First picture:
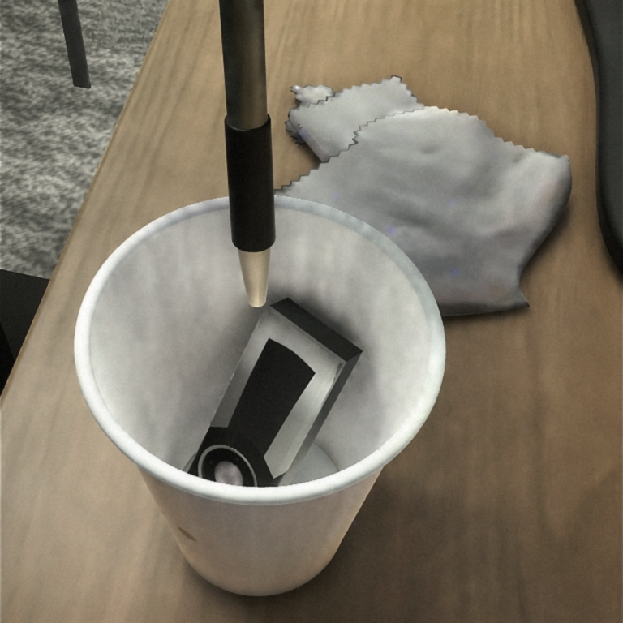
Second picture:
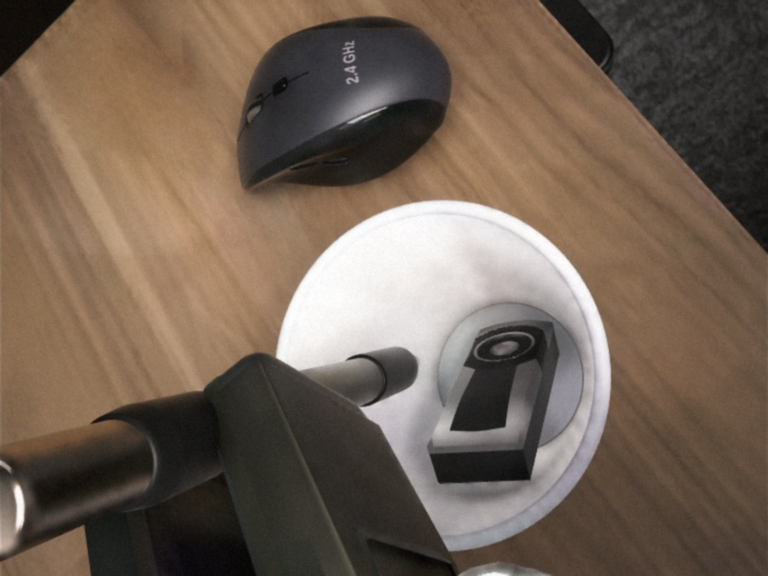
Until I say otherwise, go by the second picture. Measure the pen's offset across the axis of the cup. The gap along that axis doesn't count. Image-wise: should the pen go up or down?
Down

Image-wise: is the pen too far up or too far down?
Too far up

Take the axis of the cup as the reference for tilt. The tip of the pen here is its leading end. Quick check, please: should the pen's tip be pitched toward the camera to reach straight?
Yes

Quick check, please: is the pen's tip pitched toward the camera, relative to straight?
No

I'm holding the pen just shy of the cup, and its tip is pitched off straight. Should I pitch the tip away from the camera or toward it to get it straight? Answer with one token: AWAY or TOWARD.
TOWARD

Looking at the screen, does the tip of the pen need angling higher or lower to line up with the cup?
Lower

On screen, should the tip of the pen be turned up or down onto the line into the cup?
down

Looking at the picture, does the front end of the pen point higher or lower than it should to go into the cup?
higher
